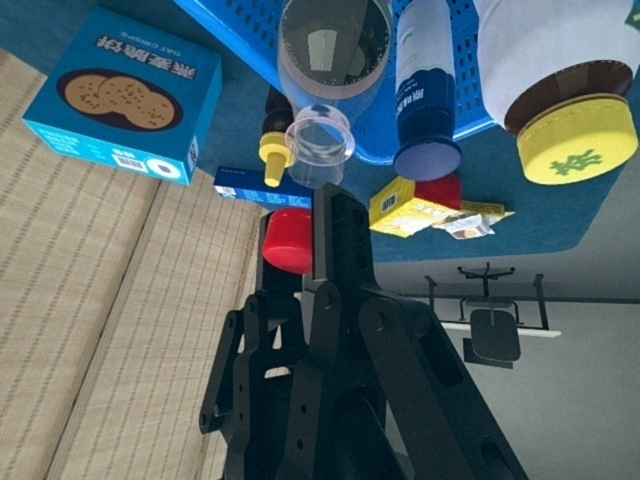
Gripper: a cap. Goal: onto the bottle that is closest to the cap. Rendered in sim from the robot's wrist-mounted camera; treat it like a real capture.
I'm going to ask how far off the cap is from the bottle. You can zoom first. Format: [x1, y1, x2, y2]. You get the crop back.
[190, 120, 370, 300]
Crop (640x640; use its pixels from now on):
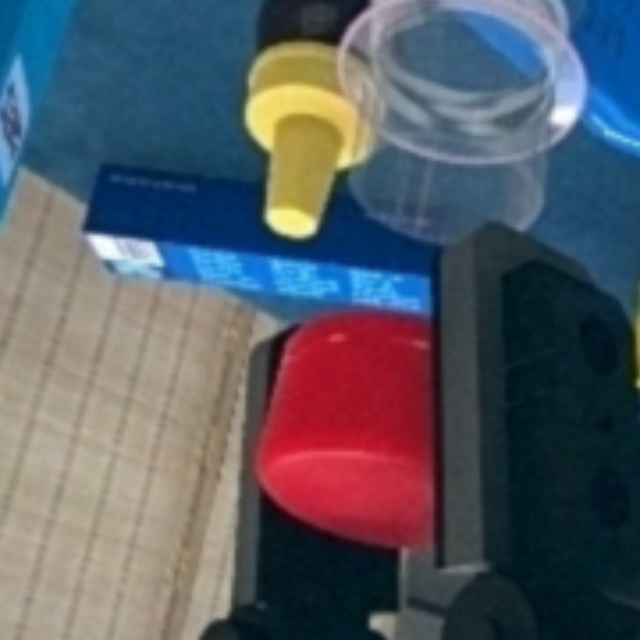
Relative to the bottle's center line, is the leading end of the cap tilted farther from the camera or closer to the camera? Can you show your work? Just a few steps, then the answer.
Leading end at (406, 382)
10 mm back along its center line: (390, 453)
If it were straight, that would be at (394, 458)
The difference has a component of 3.4 px closer to the camera
At about 2.45 px/mm, that's 3.4 / 2.45 = 1.4 mm
Its tail end leans asin(1.4 / 10) = 8° that way, so its leading end points farther from the camera
Answer: Farther
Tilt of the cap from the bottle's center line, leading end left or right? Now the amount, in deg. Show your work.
Leading end at (406, 382)
10 mm back along its center line: (390, 453)
If it were straight, that would be at (394, 458)
The difference has a component of 4.6 px left
At about 8.32 px/mm, that's 4.6 / 8.32 = 0.6 mm
Its tail end leans asin(0.6 / 10) = 3° that way, so its leading end points right
Answer: Right, 3 deg
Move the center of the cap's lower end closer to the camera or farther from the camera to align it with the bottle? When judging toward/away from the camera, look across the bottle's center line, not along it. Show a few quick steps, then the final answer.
Leading end at (406, 382), bottle at (445, 193)
Gap along the axis ≈ 23.8 mm
Pushed straight on, it lands at (430, 218)
Its miss has a component of 26.8 px farther from the camera
Scale that way ≈ 4.26 px/mm
Offset = 26.8 / 4.26 = 6.3 mm
Answer: Closer
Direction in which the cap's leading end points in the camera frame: [0.16, -0.87, 0.47]
